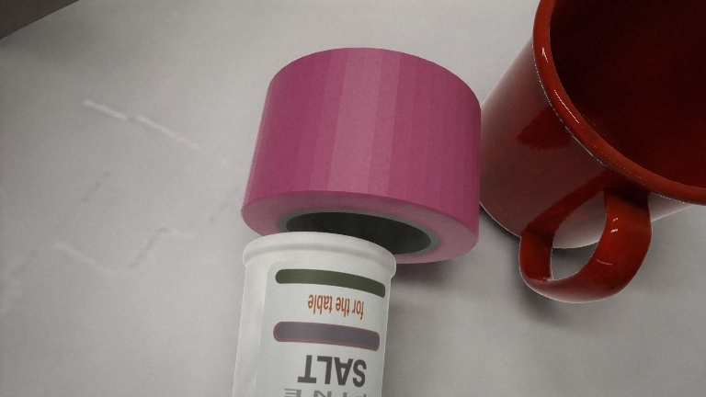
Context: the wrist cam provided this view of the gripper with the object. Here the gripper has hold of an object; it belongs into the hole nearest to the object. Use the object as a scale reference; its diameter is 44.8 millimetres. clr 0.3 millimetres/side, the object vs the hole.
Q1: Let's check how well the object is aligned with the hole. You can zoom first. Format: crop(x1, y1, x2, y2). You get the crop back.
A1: crop(70, 17, 450, 397)
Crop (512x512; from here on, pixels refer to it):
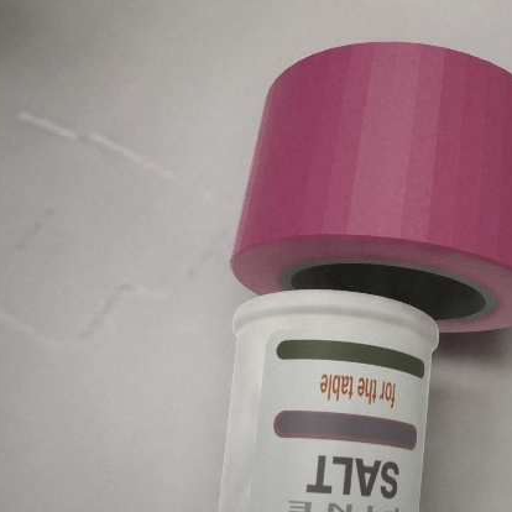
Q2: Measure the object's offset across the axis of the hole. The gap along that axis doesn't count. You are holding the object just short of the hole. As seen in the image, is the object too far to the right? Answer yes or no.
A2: No
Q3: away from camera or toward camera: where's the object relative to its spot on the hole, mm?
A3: toward camera, 4.6 mm
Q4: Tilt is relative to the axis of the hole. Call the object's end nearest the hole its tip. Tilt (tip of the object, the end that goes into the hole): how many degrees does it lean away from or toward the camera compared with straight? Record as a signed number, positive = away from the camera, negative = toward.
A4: 5°
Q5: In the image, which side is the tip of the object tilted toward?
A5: Left
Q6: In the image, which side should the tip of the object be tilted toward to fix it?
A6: Right
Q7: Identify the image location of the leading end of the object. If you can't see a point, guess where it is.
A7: (337, 322)
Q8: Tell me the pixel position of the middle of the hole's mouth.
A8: (387, 295)
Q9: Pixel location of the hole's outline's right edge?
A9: (483, 308)
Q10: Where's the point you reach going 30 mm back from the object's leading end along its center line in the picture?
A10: (323, 466)
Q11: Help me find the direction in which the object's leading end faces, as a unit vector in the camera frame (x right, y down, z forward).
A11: [0.07, -0.91, 0.42]
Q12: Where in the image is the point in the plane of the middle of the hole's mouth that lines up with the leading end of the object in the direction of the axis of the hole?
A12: (343, 284)
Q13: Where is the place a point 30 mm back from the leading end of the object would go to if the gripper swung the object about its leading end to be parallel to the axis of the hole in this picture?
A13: (317, 466)
